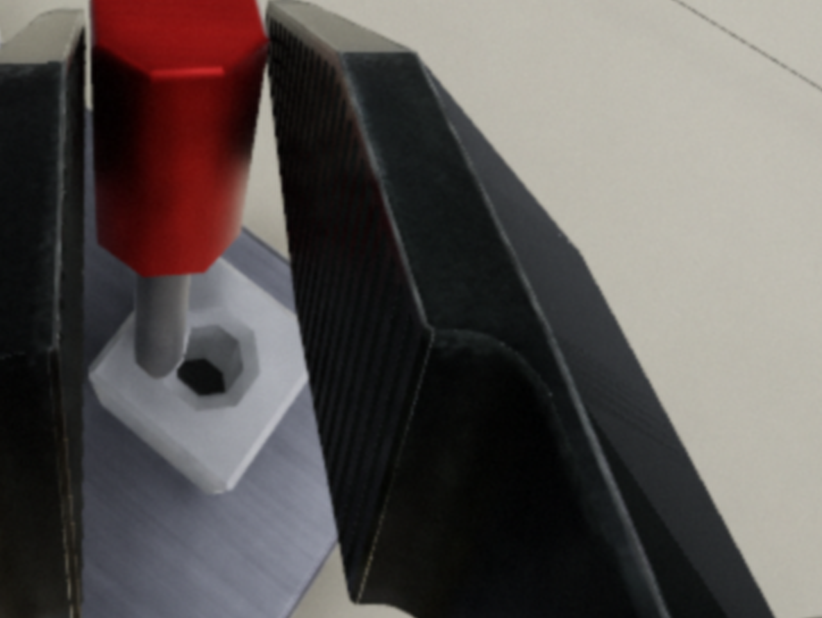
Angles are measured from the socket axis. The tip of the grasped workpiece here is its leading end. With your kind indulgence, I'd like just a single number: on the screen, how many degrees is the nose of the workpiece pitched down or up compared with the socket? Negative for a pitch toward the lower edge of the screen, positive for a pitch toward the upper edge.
-21°
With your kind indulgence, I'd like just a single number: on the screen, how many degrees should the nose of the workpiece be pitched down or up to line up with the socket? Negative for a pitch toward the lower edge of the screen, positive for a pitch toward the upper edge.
+21°
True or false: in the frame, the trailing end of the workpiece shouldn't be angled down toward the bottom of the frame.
False
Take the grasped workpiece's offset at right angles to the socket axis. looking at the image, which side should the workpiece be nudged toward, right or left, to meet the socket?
right
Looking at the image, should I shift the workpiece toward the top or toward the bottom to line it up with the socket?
Shift it toward the top of the image.
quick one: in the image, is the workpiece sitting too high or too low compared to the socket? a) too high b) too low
b
